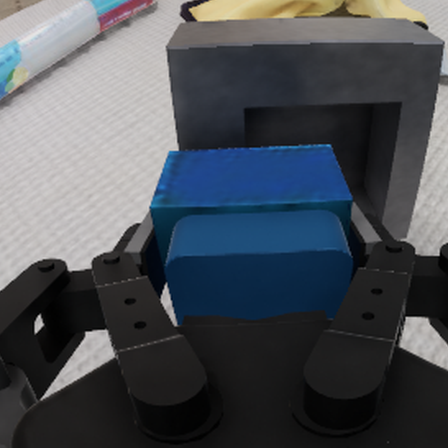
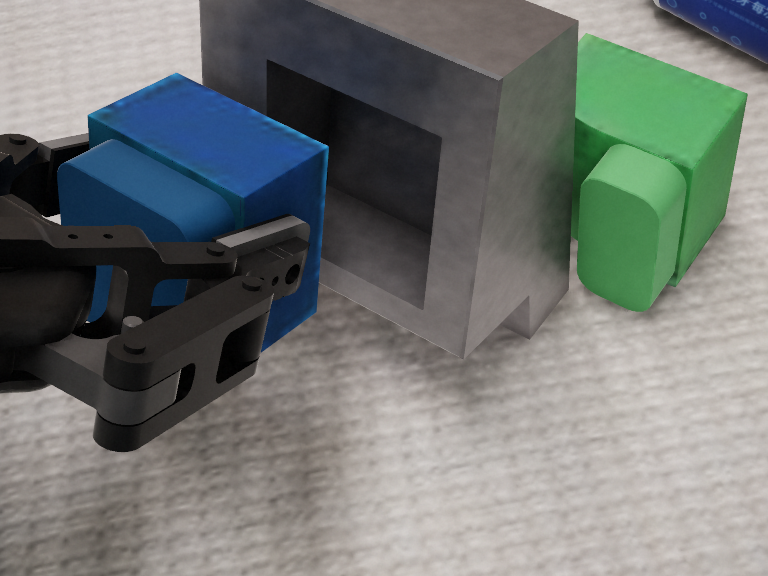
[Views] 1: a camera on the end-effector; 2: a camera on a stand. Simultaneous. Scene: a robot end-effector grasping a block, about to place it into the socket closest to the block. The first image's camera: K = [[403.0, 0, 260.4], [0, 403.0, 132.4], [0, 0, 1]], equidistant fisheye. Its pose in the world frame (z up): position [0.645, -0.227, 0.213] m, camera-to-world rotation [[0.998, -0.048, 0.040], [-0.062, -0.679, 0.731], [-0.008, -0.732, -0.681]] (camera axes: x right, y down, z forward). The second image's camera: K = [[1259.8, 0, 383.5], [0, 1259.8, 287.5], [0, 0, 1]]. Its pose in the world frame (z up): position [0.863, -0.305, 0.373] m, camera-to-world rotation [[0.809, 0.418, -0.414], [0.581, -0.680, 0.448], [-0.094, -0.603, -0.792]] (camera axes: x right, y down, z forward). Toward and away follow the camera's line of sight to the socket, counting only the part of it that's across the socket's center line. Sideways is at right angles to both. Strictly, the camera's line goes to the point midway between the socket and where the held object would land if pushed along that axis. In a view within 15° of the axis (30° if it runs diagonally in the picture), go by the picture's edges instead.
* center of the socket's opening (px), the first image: [321, 174]
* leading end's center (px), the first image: [252, 215]
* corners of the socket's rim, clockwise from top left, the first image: [243, 107], [402, 101], [381, 225], [249, 235]
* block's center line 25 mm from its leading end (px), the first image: [253, 254]
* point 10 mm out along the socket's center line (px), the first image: [326, 187]
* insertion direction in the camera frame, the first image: [-0.06, -0.47, 0.88]
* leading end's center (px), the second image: [247, 193]
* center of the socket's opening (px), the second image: [346, 187]
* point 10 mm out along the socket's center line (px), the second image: [326, 202]
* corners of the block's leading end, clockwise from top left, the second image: [176, 71], [329, 146], [317, 312], [178, 234]
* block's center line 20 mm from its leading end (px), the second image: [205, 219]
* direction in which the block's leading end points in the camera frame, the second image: [0.60, -0.45, 0.66]
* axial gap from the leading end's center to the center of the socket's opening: 11 mm
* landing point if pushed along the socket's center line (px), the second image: [270, 178]
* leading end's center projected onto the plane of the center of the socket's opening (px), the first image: [251, 198]

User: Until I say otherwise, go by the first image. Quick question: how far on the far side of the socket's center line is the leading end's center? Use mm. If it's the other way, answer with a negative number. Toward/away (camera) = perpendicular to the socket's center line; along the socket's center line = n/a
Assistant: 6

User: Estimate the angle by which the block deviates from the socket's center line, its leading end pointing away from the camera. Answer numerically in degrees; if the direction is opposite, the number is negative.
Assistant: 3

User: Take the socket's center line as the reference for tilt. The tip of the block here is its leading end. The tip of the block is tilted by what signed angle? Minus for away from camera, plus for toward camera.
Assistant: -3°

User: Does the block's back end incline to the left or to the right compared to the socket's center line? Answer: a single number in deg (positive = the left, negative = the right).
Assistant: 1

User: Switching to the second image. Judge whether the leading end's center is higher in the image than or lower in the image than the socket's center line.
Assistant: higher
